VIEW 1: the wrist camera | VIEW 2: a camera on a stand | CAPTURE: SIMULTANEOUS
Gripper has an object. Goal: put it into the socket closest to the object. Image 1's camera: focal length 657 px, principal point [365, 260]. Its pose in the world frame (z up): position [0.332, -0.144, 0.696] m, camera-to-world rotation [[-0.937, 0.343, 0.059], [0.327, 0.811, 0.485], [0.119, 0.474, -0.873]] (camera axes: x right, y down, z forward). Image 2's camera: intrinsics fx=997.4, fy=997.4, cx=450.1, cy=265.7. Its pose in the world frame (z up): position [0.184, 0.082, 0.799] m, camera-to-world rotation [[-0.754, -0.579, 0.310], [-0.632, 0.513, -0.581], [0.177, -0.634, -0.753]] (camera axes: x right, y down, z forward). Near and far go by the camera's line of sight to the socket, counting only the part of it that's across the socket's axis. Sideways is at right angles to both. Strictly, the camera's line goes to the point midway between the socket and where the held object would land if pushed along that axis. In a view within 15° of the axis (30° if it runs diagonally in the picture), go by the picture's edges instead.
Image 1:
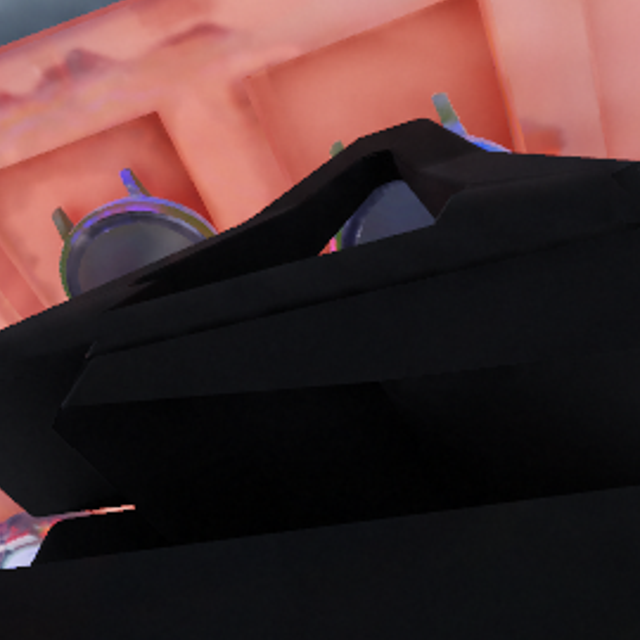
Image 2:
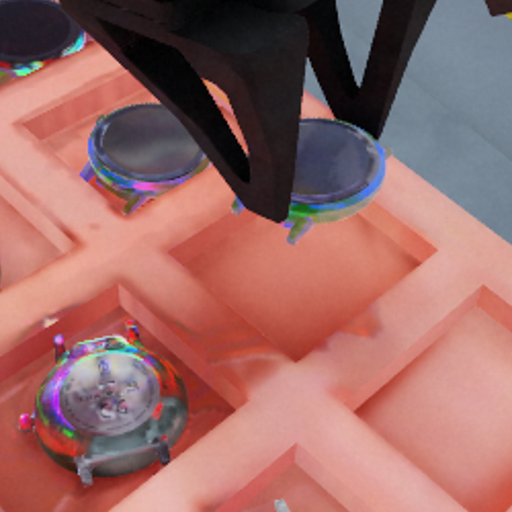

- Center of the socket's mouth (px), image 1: [406, 166]
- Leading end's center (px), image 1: [438, 222]
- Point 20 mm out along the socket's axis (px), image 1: [422, 199]
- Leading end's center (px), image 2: [315, 185]
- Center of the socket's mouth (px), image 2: [307, 251]
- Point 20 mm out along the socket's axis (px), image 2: [311, 210]
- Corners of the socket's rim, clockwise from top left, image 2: [165, 252], [316, 156], [440, 250], [295, 364]
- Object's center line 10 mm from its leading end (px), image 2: [314, 160]
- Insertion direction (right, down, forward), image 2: [-0.18, 0.63, 0.75]
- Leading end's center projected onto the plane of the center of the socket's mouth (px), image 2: [307, 253]
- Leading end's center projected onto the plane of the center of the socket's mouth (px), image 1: [409, 167]

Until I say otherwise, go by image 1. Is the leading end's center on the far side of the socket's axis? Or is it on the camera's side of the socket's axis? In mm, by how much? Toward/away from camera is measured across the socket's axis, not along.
0.5 mm to the far side

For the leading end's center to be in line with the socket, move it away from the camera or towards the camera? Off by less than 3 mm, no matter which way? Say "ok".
ok

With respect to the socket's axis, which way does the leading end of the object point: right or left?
Right

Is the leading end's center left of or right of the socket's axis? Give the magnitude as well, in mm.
0.7 mm right
